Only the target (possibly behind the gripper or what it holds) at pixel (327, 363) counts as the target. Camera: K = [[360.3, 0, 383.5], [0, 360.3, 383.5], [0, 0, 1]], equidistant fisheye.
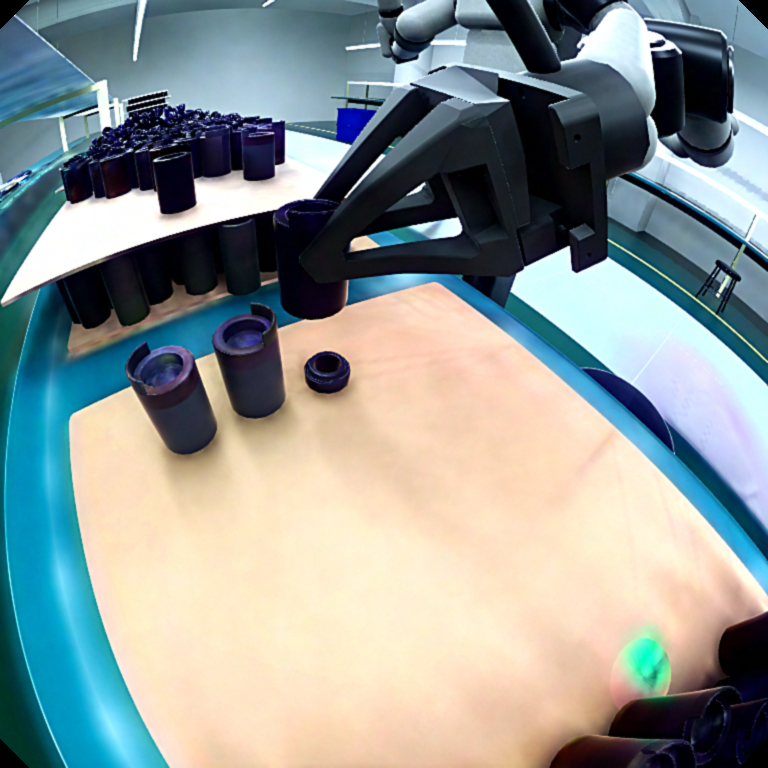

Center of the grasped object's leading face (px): (313, 298)
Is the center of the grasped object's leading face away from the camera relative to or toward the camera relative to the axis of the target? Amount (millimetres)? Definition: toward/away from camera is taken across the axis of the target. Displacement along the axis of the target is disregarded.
Toward, 1 mm
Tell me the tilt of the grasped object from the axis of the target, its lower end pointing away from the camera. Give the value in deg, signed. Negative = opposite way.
5
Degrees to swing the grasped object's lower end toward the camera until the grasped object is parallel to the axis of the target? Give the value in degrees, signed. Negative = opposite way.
5
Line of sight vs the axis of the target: 47°
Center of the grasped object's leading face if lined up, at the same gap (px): (326, 297)
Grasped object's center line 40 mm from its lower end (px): (312, 219)
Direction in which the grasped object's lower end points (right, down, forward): [-0.11, 0.62, 0.78]
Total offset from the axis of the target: 6 mm
